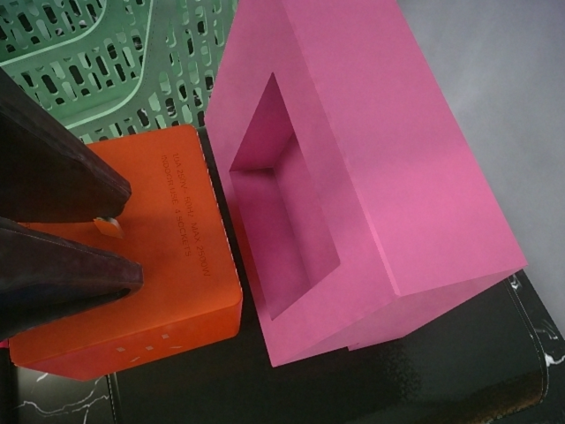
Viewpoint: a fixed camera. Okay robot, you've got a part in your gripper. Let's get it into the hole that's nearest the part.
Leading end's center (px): (220, 237)
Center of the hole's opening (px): (272, 207)
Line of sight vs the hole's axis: 67°
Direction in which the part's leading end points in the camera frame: [0.95, -0.24, 0.20]
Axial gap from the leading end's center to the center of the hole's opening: 12.8 mm
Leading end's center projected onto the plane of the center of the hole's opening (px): (254, 232)
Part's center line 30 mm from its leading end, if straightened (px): (131, 251)
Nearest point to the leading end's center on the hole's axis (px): (234, 212)

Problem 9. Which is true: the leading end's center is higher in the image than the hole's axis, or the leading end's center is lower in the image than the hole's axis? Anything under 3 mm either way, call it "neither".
Lower

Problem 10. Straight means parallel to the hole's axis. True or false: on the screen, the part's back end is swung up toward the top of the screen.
False

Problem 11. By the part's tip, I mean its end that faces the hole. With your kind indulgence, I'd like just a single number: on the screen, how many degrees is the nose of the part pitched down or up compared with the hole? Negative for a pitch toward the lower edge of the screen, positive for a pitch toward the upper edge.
+6°

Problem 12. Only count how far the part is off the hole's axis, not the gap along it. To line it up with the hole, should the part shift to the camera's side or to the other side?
the camera's side

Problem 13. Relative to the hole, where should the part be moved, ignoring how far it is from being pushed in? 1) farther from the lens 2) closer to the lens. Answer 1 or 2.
2

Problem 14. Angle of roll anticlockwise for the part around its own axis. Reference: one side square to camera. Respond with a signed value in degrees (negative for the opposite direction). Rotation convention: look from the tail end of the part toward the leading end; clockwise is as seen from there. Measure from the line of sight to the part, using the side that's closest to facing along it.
19

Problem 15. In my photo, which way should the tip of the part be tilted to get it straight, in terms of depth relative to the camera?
Away from the camera

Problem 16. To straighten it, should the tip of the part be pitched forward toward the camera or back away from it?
The tip should be pitched back away from the camera.
